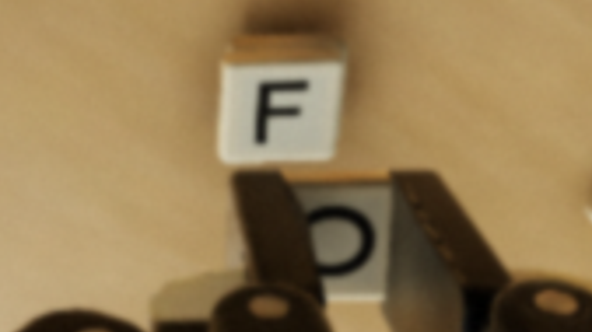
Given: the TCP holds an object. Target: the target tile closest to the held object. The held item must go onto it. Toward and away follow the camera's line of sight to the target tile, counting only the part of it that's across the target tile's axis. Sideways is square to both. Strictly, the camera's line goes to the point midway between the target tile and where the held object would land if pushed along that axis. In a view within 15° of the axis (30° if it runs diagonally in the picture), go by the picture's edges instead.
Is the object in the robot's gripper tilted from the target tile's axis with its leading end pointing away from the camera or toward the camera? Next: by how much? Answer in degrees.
away, 11 degrees
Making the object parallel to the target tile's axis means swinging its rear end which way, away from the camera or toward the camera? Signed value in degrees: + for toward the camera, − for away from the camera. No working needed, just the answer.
-11
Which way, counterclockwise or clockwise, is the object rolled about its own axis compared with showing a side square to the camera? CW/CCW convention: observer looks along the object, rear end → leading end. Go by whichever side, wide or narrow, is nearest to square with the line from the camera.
clockwise
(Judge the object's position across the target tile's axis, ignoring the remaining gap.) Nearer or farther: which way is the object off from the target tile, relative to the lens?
Farther
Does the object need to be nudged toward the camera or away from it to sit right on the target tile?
Toward it
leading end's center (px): (327, 229)
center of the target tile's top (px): (282, 112)
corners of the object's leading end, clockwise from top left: (263, 168), (398, 167), (388, 288), (258, 289)
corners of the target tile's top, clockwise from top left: (225, 61), (347, 57), (336, 161), (219, 166)
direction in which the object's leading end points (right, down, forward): [-0.02, -0.33, 0.94]
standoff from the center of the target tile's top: 0.0243 m
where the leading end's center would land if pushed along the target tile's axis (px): (292, 139)
